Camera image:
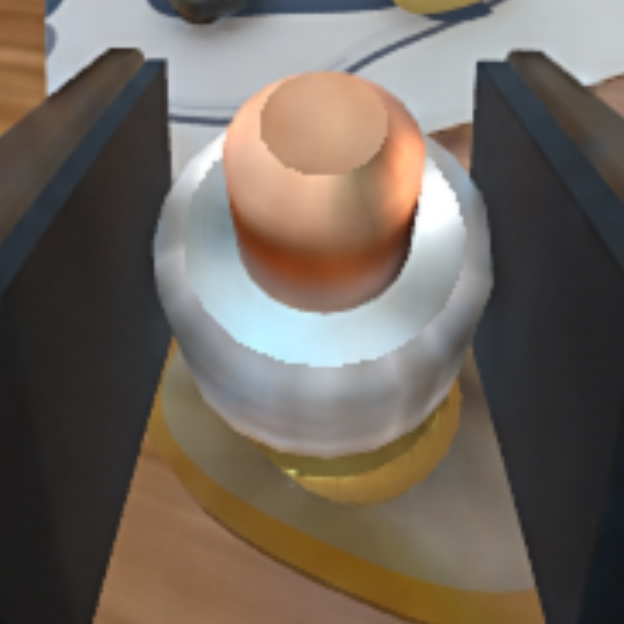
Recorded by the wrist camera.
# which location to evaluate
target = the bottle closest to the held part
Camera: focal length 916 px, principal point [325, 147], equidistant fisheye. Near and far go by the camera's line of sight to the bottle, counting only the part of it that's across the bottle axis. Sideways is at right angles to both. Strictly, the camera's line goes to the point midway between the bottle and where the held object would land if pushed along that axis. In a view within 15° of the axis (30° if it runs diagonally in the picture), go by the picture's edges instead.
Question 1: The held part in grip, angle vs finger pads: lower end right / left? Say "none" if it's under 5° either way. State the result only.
none
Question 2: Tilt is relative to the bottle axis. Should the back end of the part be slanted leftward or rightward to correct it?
It should be slanted leftward.
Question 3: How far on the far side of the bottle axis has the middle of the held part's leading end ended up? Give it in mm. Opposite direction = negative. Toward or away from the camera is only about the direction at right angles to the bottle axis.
3.4
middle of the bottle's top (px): [336, 368]
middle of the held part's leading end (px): [324, 316]
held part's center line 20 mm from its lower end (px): [324, 227]
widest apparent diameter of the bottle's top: 225 px
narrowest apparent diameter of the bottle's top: 205 px
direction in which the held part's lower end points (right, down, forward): [0.00, 0.55, 0.84]
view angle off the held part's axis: 23°
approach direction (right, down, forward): [0.22, 0.53, 0.82]
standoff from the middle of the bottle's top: 5.9 mm
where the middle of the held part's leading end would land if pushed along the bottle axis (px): [335, 335]
